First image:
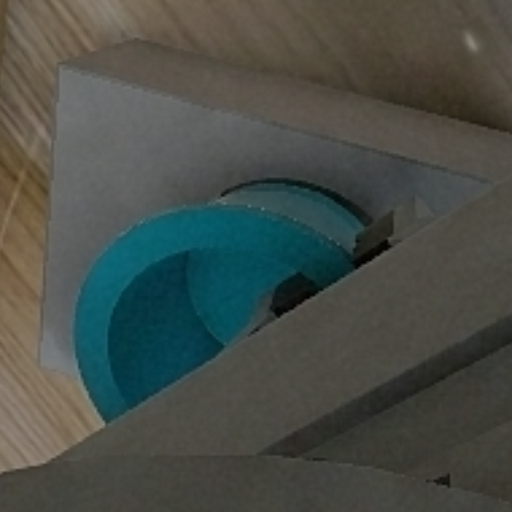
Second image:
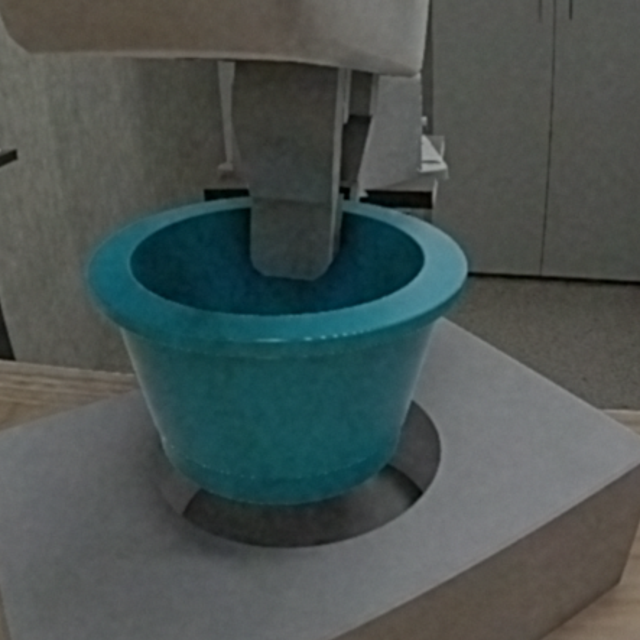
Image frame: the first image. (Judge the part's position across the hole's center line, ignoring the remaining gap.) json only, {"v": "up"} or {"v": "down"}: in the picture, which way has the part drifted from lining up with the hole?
{"v": "up"}

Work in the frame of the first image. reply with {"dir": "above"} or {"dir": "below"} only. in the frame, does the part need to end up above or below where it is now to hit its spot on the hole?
{"dir": "below"}

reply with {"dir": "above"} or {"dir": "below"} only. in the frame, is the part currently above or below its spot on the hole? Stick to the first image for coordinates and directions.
{"dir": "above"}

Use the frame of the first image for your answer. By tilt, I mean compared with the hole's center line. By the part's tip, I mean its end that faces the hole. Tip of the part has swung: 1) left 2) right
1

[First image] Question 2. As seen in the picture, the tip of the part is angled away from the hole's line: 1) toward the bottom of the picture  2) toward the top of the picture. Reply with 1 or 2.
2
